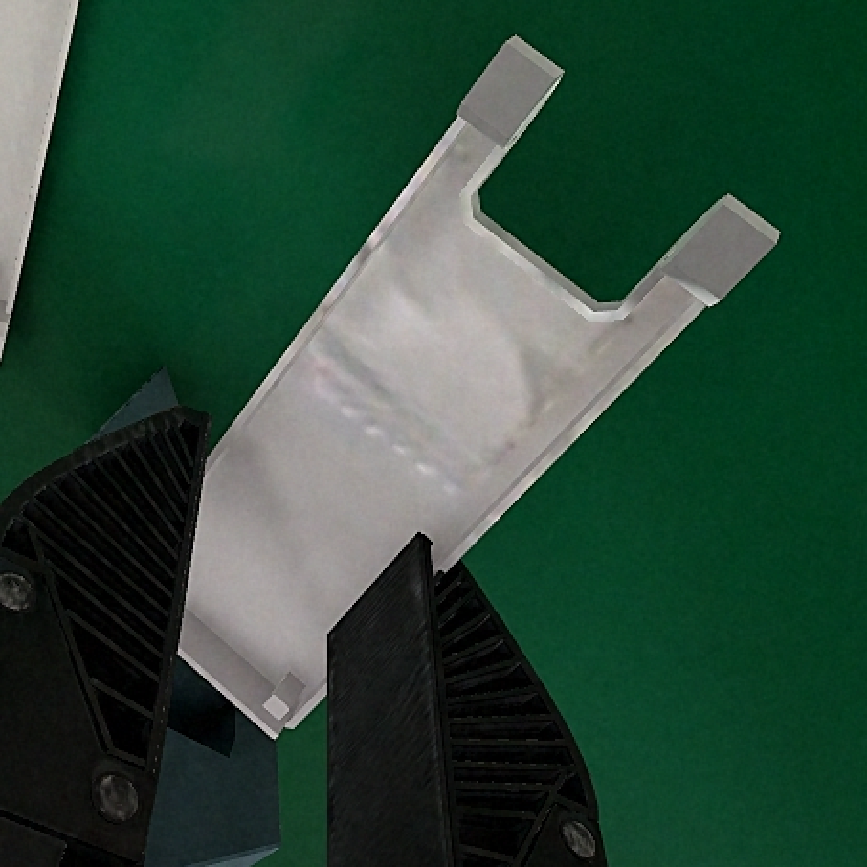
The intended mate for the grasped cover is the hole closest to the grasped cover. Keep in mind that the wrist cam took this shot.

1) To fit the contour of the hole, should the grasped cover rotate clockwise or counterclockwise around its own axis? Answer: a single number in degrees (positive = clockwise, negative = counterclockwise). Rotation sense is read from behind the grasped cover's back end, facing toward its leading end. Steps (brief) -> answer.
Across its leading end, its midline runs from x=120, y=577 to x=291, y=729
Matched to the hole, that would run from x=103, y=614 to x=301, y=687
So it's rolled about 30° clockwise
So: -30

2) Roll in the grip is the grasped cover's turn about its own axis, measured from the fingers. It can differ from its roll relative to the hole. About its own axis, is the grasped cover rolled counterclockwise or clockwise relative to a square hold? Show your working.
Across its leading end, its midline runs from x=120, y=577 to x=291, y=729
Square in the fingers, that would run from x=104, y=607 to x=301, y=695
So it's rolled about 25° clockwise
So: Clockwise

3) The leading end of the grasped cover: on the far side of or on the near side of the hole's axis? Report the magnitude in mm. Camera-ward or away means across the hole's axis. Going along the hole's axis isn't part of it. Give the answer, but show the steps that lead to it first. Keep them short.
Leading end at x=205, y=652, hole at x=145, y=685
Gap along the axis ≈ 11.8 mm
Pushed straight in, it lands at x=161, y=686
Its miss has a component of 12.4 px to the far side
Scale that way ≈ 3.86 px/mm
Offset = 12.4 / 3.86 = 3.2 mm
So: Far side, 3.2 mm

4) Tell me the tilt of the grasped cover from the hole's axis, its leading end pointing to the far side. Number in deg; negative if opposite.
6

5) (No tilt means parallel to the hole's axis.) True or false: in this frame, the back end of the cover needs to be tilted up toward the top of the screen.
False

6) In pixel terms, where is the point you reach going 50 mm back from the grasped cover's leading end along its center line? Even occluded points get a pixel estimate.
x=374, y=452

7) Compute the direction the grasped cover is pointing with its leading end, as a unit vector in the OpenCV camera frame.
[-0.48, 0.70, 0.53]
